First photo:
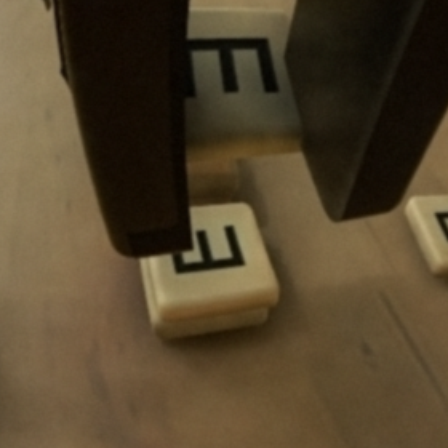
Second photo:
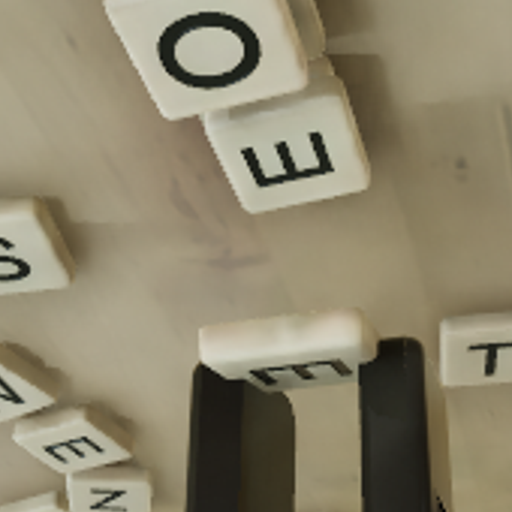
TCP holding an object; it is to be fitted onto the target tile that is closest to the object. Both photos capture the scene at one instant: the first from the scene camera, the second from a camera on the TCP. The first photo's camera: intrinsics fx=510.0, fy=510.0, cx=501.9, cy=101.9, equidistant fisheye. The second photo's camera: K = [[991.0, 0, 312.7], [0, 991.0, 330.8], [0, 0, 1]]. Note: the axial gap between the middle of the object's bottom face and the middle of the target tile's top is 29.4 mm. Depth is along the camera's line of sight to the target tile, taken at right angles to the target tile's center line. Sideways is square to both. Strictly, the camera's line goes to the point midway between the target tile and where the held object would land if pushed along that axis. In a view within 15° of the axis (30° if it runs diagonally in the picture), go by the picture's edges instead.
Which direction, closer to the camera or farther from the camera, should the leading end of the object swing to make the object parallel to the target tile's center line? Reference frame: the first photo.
Closer

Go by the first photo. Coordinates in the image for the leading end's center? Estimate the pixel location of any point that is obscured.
(221, 89)

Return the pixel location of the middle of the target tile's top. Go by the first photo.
(207, 249)

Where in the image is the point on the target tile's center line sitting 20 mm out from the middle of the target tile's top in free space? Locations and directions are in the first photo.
(212, 151)

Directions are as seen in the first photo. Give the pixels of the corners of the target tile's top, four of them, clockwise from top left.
(141, 207), (250, 198), (283, 291), (159, 309)

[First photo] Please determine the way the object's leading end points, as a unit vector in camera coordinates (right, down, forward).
[-0.50, 0.57, 0.65]

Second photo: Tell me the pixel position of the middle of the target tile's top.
(290, 160)

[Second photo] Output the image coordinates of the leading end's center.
(298, 336)

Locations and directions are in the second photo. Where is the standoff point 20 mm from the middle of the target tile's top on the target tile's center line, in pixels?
(294, 276)

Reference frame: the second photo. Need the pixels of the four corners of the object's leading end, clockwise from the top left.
(195, 326), (359, 303), (390, 346), (247, 364)

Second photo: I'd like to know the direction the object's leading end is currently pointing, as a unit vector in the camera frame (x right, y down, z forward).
[-0.06, -0.96, 0.28]

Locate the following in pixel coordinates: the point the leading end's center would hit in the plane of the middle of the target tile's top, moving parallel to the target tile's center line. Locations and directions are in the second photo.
(292, 159)

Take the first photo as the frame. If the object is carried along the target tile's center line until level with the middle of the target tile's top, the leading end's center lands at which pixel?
(209, 247)
